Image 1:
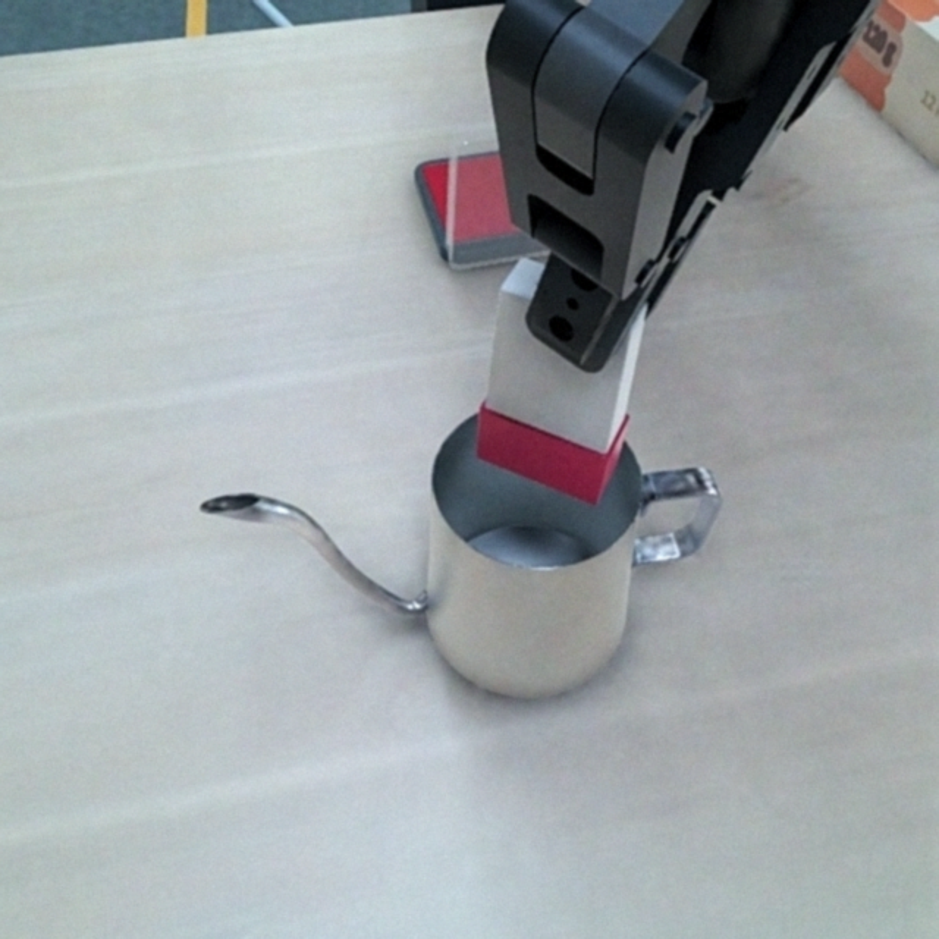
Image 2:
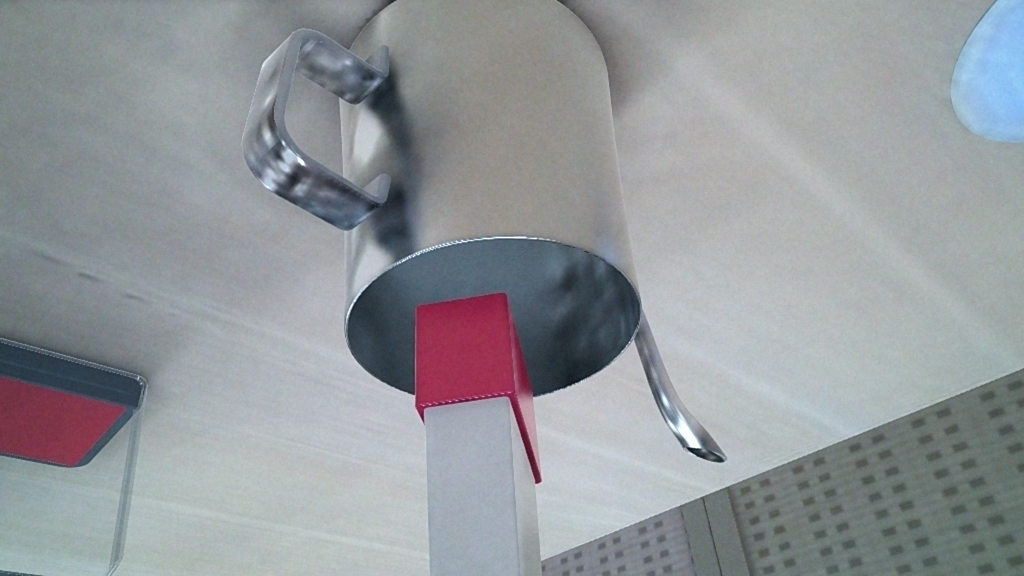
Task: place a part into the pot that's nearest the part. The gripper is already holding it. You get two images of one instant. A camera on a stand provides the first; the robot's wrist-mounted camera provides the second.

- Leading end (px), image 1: (546, 460)
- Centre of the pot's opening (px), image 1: (536, 478)
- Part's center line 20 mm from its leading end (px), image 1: (553, 416)
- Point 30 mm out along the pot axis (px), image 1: (542, 412)
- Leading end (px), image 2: (479, 353)
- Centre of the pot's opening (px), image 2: (495, 332)
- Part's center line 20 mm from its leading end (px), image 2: (483, 438)
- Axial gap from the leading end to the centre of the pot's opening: 5.4 mm
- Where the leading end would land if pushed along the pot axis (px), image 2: (477, 331)
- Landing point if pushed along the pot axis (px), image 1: (545, 471)
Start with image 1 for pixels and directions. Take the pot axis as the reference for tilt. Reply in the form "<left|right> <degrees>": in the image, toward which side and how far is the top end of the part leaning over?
right 2.3
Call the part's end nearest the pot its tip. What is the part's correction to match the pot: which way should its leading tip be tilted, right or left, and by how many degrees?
Right, 2.3 degrees
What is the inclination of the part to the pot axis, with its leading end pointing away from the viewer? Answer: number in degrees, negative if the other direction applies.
0.6
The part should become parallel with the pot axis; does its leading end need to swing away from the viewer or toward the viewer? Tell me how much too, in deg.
Toward, 0.6°
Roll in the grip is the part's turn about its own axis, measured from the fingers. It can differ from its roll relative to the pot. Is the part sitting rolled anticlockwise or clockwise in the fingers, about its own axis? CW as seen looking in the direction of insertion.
Anticlockwise
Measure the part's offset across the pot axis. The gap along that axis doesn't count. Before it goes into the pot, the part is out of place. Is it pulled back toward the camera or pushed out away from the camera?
Pushed out
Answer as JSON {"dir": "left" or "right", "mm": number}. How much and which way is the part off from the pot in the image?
{"dir": "right", "mm": 2.3}
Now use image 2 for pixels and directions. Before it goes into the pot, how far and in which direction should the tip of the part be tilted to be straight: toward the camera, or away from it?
2.3° toward the camera
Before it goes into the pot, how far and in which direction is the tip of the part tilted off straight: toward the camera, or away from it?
2.3° away from the camera
